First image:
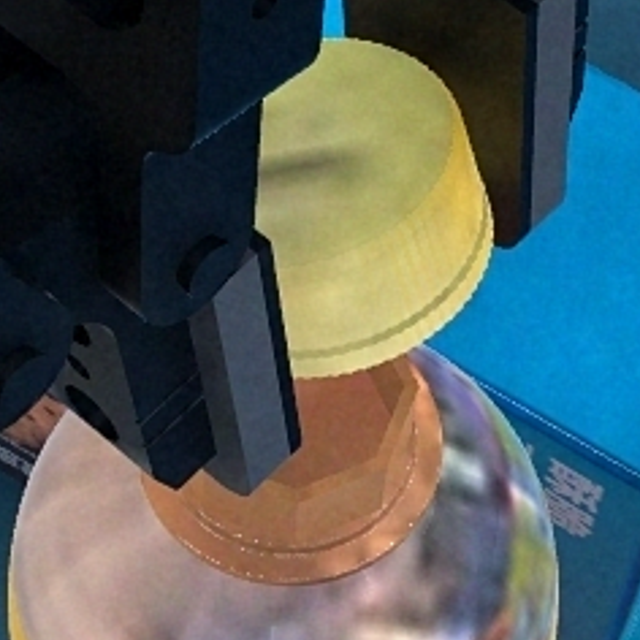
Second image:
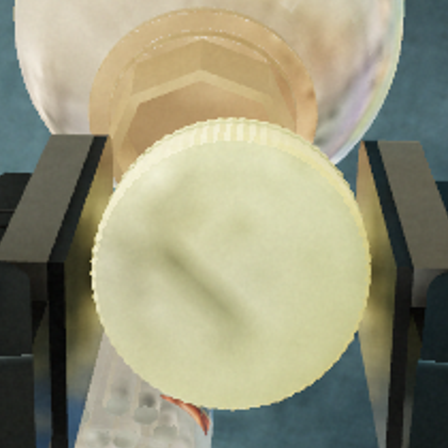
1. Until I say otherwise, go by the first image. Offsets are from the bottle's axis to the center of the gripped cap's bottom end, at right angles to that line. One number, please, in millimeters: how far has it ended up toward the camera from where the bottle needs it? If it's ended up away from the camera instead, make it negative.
-3.0 mm

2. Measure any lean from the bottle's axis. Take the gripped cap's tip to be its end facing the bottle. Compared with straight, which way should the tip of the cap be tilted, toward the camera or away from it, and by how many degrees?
Away from the camera, 12°

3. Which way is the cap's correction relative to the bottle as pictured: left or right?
Left

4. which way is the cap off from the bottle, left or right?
right

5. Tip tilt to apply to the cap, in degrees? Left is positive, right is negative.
+16°

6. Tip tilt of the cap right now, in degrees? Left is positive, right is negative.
-16°
